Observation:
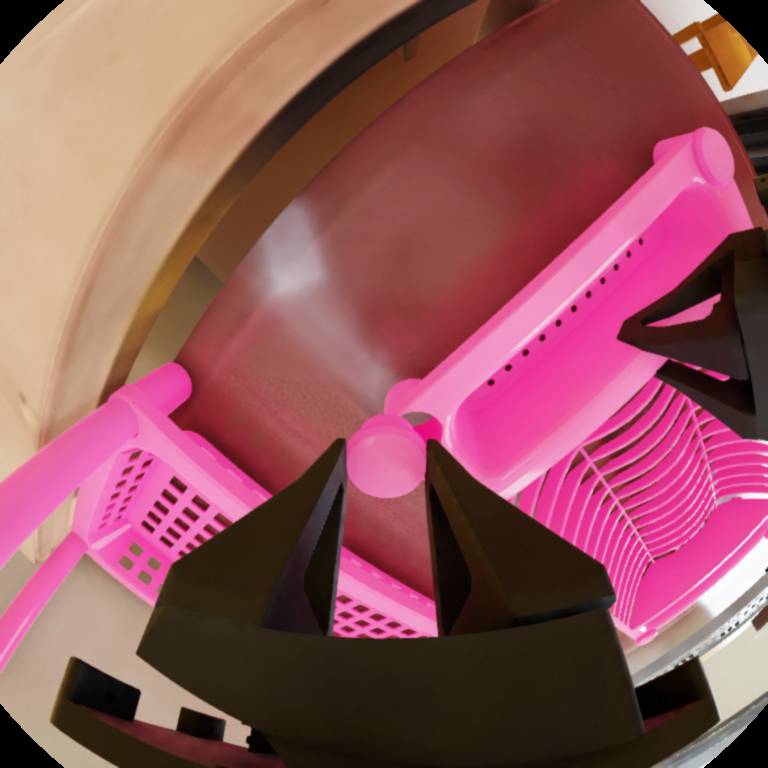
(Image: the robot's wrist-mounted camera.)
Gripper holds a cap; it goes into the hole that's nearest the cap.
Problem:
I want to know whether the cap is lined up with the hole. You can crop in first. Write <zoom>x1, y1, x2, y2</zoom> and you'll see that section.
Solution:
<zoom>340, 300, 530, 490</zoom>
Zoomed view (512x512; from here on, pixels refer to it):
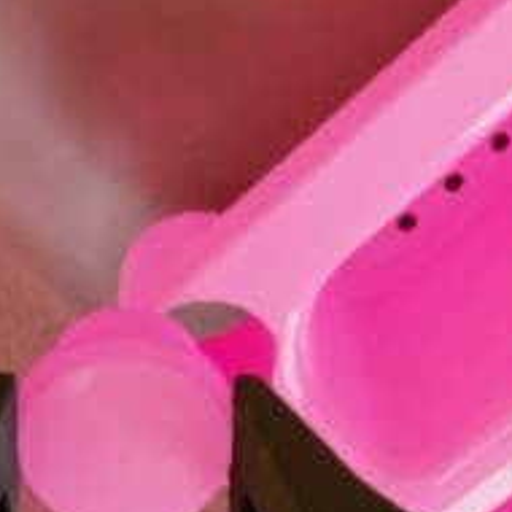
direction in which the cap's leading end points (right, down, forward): [0.02, -0.36, 0.93]
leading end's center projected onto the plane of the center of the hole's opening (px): (127, 350)
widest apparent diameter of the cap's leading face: 152 px
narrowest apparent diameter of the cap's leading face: 130 px
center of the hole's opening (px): (205, 370)
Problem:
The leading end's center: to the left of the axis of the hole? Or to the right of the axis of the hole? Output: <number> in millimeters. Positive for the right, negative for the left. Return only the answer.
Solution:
-11.7
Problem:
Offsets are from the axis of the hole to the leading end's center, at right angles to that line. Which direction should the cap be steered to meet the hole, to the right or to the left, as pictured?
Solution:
It should be steered to the right.
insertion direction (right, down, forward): [0.03, -0.37, 0.93]
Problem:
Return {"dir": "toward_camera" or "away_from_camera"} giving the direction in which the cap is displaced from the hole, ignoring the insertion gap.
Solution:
{"dir": "toward_camera"}
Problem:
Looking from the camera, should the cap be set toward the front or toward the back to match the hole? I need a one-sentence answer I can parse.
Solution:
It should be set toward the back.
